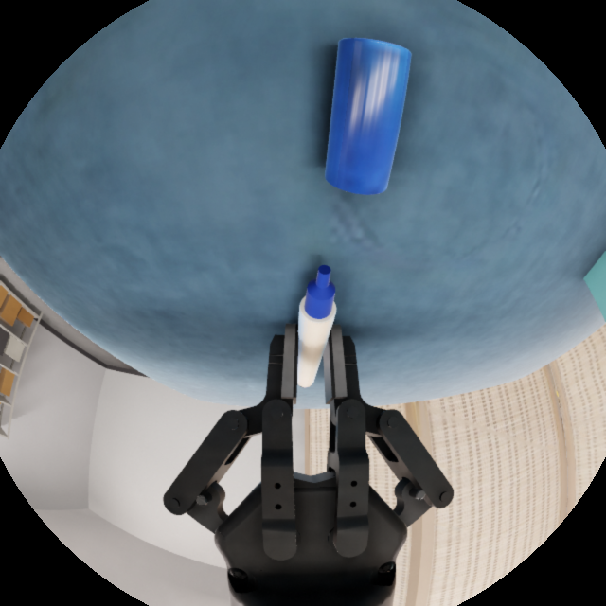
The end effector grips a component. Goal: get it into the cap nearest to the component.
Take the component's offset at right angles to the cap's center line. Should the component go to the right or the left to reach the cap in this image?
The right

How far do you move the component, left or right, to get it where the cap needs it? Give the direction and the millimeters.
4 mm right

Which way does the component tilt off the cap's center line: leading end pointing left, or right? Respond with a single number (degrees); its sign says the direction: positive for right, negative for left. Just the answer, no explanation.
1

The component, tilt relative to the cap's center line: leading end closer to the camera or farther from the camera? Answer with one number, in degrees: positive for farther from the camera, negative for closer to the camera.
0
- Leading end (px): (324, 269)
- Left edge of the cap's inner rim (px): (326, 175)
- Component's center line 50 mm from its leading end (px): (312, 337)
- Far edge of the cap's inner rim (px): (356, 168)
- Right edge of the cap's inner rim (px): (384, 185)
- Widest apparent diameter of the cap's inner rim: 59 px
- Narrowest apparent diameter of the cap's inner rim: 24 px
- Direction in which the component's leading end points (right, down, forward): [0.04, -0.55, -0.83]
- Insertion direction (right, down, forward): [0.02, -0.56, -0.83]
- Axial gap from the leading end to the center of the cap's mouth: 32 mm
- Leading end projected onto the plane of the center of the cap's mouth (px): (336, 176)
